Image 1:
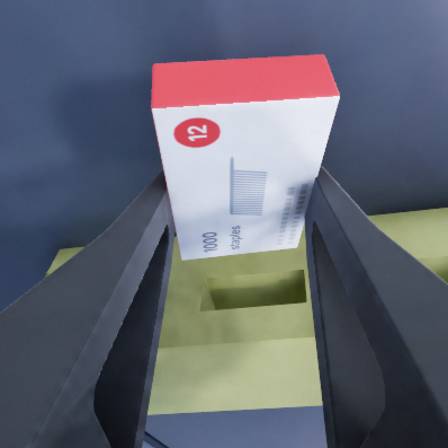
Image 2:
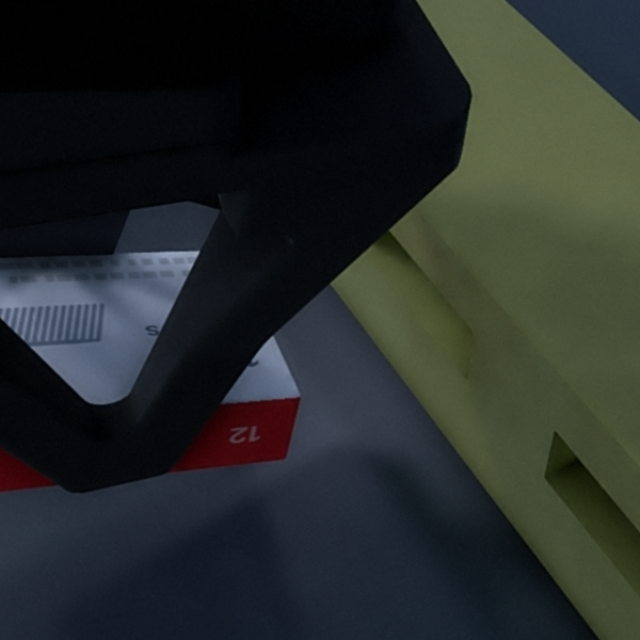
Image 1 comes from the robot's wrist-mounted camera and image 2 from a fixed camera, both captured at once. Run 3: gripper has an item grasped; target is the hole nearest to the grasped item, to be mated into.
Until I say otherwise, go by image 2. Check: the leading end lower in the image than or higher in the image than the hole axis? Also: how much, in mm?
Higher, 0.1 mm

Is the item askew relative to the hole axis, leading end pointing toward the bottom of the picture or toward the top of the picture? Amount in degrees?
Down, 20.6°

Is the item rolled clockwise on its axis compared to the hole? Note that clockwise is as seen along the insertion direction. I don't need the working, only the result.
No

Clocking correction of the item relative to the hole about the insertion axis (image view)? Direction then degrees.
CW 8.3 deg

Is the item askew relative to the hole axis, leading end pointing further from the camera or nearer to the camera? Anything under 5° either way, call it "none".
Further
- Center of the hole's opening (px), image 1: (253, 289)
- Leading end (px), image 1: (238, 235)
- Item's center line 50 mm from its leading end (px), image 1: (242, 134)
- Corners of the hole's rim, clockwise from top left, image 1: (204, 278), (304, 269), (307, 302), (199, 311)
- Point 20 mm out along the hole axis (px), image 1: (242, 250)
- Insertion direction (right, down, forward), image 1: [0.18, 0.85, 0.50]
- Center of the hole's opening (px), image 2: (407, 279)
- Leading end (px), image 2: (259, 349)
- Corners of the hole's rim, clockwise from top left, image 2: (349, 182), (473, 331), (468, 382), (351, 236)
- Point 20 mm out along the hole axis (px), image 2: (300, 331)
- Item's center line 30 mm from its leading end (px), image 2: (61, 363)
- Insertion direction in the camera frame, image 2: [0.85, -0.41, 0.33]
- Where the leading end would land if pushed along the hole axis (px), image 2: (407, 278)
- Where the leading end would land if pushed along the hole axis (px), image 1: (253, 290)

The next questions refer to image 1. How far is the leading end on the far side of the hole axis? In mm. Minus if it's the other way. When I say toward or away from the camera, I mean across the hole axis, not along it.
-0.2
